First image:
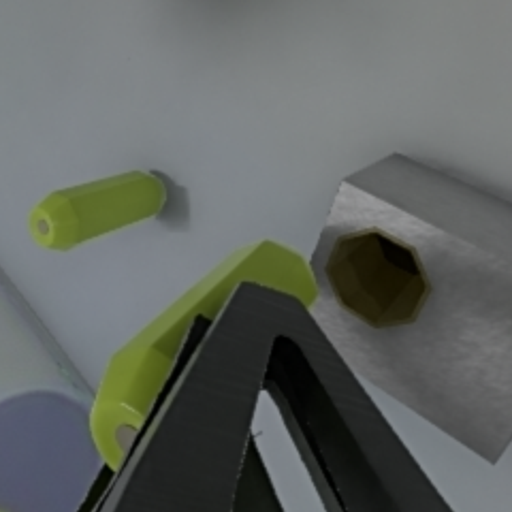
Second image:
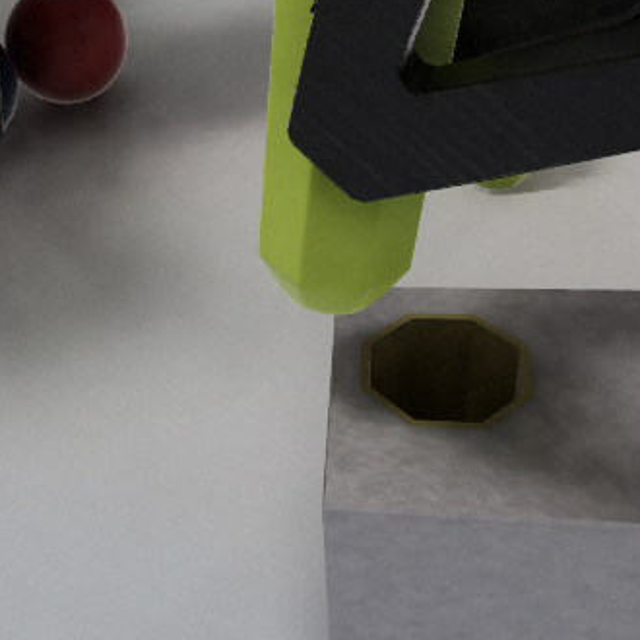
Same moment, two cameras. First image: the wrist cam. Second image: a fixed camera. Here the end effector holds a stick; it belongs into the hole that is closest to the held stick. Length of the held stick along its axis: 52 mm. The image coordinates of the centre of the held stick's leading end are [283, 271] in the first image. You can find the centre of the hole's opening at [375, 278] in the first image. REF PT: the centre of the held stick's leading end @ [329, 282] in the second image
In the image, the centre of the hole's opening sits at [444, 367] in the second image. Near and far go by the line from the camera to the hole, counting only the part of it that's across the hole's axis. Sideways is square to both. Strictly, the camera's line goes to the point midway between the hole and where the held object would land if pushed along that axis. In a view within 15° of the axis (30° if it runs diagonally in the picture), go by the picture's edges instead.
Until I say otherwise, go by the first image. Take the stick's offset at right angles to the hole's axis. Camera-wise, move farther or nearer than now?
Nearer

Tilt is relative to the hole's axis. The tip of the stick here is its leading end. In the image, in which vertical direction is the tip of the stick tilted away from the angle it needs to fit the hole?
Up

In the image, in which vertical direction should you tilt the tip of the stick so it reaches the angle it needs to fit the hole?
Down

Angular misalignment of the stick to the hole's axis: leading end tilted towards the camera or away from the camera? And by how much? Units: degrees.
1° away

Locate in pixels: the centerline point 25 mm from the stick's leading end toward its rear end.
[227, 333]

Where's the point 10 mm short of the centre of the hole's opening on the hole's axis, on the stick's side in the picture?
[358, 295]

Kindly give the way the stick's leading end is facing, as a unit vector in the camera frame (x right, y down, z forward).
[0.48, -0.28, 0.83]

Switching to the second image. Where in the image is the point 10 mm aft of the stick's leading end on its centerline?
[337, 222]

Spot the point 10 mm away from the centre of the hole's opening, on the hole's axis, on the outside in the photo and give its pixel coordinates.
[447, 311]

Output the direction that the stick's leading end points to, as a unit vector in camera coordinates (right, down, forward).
[0.03, 0.77, 0.64]

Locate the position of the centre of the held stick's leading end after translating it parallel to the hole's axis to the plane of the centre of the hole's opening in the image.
[332, 368]

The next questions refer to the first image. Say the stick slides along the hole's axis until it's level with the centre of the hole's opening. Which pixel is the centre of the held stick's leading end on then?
[315, 248]

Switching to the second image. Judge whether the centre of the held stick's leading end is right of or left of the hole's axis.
Left

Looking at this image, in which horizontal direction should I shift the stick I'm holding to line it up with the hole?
To the right.
